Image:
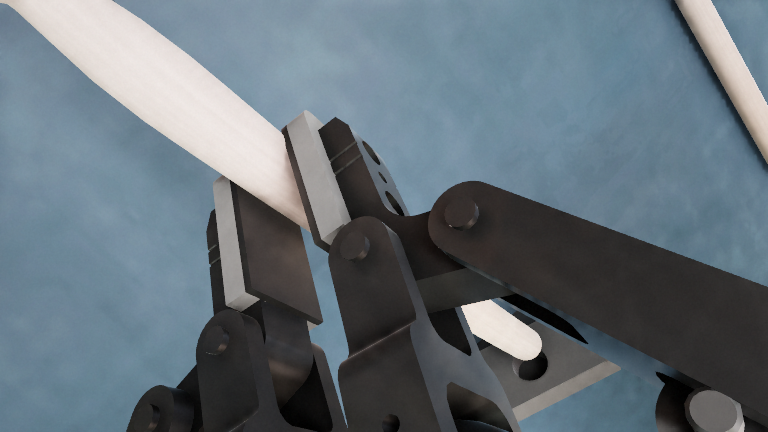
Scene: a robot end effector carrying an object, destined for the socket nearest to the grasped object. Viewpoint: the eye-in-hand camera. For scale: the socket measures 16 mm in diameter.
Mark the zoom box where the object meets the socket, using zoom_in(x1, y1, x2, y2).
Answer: zoom_in(460, 270, 600, 410)
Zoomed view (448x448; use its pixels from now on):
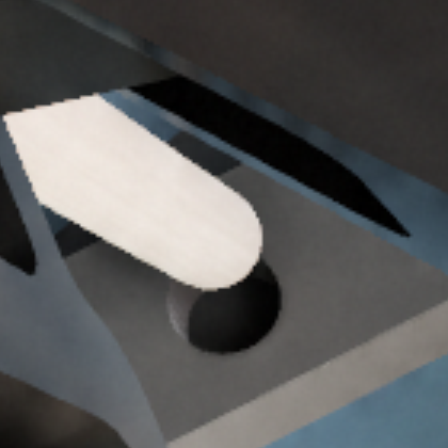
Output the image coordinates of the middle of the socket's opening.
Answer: (223, 298)
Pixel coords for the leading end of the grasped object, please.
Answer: (216, 241)
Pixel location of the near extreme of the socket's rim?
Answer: (252, 347)
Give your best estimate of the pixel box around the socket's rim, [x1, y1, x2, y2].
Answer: [167, 246, 280, 353]
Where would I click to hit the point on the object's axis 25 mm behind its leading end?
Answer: (153, 196)
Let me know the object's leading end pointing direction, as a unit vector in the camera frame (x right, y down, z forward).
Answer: [0.54, 0.42, 0.73]
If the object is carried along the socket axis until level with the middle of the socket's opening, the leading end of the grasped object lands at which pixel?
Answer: (220, 248)
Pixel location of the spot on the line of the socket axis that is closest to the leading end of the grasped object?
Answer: (219, 292)
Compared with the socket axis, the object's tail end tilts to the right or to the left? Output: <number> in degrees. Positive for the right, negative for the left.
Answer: -9.6
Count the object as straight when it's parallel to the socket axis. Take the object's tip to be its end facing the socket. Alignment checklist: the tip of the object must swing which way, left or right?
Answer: left
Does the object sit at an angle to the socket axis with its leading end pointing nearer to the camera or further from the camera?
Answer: further
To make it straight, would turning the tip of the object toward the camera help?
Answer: Yes
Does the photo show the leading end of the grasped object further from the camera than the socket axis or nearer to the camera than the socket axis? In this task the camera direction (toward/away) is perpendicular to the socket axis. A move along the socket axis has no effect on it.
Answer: further
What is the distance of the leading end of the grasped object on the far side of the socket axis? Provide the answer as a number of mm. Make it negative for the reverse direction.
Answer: 7
